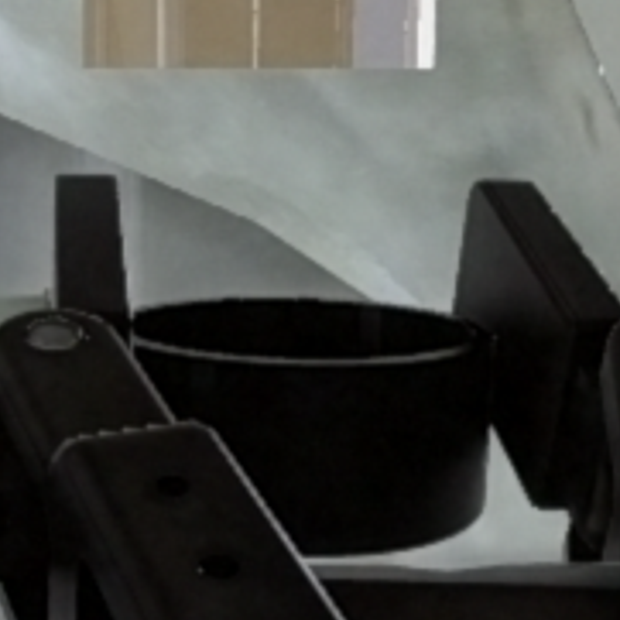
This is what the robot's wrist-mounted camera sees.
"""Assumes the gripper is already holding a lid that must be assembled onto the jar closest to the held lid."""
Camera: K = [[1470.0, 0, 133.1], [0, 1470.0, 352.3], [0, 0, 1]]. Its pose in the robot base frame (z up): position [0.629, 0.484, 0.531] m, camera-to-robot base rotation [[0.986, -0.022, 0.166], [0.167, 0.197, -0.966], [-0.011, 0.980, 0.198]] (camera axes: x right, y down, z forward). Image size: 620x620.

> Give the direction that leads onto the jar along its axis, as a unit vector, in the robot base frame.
[0.00, 0.00, -1.00]

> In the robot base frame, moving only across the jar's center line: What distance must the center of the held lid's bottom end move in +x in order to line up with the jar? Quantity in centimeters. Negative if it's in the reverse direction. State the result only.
-0.50

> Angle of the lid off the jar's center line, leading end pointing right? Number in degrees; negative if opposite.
0

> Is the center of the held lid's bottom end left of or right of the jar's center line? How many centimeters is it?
0.54 cm right

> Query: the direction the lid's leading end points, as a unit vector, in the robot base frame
[0.00, -0.01, -1.00]

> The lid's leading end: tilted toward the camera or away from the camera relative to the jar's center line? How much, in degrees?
0°

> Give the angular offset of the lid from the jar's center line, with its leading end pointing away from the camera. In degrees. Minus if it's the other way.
0

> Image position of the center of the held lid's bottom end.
(295, 325)

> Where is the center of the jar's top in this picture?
(255, 70)

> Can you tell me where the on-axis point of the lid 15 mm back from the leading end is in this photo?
(292, 454)

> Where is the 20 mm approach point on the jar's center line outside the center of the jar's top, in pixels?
(250, 251)

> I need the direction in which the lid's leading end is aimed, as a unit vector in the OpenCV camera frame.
[0.01, -0.98, -0.19]

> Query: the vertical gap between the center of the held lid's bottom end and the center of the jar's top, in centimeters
2.82

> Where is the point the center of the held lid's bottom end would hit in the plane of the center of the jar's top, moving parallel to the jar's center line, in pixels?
(304, 71)

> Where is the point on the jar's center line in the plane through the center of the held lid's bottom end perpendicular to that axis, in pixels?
(248, 322)
